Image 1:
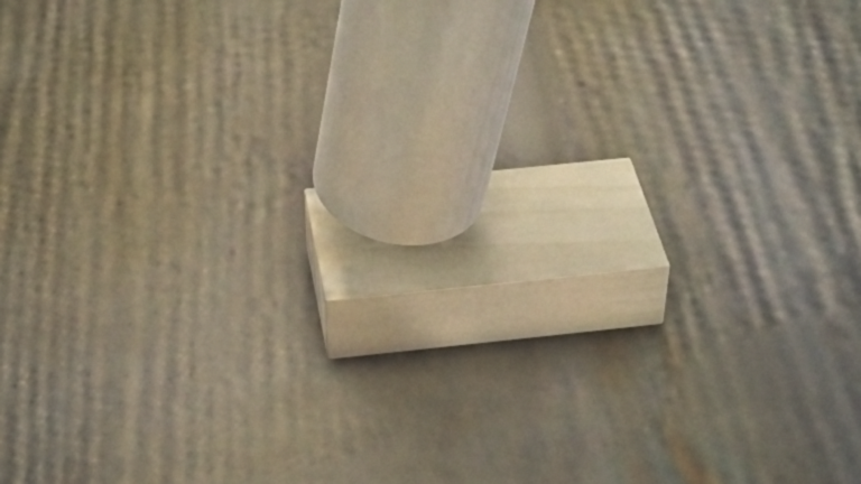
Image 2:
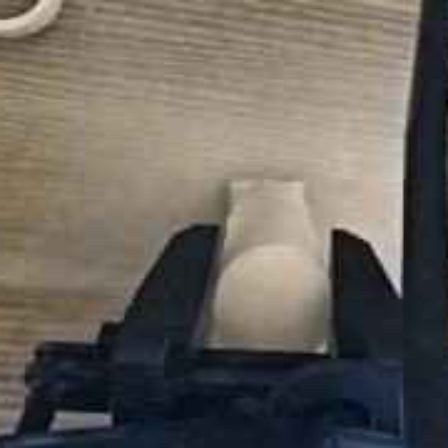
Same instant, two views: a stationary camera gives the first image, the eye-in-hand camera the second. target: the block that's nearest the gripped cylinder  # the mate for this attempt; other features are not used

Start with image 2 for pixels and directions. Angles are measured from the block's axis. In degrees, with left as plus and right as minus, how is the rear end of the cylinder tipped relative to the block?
+4°

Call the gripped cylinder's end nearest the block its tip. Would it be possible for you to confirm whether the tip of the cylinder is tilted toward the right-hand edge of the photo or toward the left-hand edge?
It is tilted toward the right-hand edge.

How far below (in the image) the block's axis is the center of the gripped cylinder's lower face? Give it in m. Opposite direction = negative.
-0.0150

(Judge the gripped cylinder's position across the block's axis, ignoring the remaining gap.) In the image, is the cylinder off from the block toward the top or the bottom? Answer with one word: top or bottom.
top

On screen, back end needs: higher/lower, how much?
Higher, 8°

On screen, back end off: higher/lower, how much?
Lower, 8°

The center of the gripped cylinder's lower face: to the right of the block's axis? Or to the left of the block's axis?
Right

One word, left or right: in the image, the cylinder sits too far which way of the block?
right
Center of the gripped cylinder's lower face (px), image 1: [399, 183]
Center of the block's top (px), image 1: [483, 225]
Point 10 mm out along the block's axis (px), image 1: [485, 182]
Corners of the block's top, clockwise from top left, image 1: [303, 187], [631, 155], [671, 265], [323, 301]
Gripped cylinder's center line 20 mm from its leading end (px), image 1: [417, 96]
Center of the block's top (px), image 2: [264, 260]
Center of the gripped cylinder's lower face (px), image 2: [269, 222]
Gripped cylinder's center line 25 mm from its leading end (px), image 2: [270, 239]
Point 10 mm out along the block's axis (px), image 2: [266, 264]
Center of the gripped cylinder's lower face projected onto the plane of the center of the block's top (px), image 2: [267, 219]
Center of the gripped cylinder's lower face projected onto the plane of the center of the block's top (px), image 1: [398, 232]

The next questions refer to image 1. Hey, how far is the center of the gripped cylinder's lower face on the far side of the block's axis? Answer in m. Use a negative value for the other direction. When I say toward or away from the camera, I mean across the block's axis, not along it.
-0.0023
